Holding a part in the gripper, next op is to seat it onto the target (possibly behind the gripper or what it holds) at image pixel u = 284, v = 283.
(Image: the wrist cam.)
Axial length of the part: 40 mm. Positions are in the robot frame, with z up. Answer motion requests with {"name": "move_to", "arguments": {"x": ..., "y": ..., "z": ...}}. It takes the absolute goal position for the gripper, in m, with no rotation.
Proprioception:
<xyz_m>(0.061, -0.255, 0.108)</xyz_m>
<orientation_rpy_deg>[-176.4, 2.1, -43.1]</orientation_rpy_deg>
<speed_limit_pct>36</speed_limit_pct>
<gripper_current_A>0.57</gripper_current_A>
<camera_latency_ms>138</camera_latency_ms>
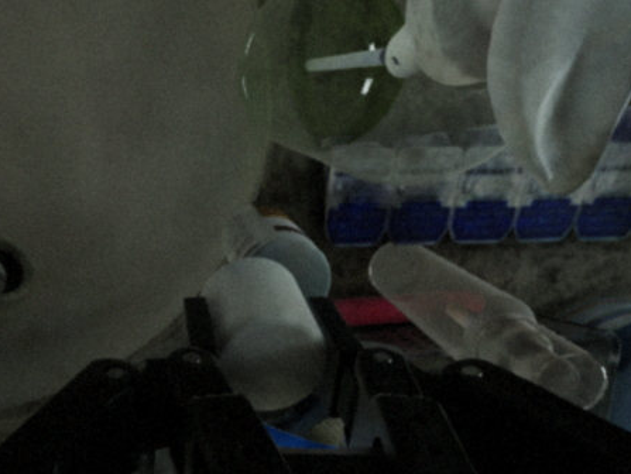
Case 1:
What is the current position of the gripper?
(0.061, -0.255, 0.108)

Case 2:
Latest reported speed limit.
36%
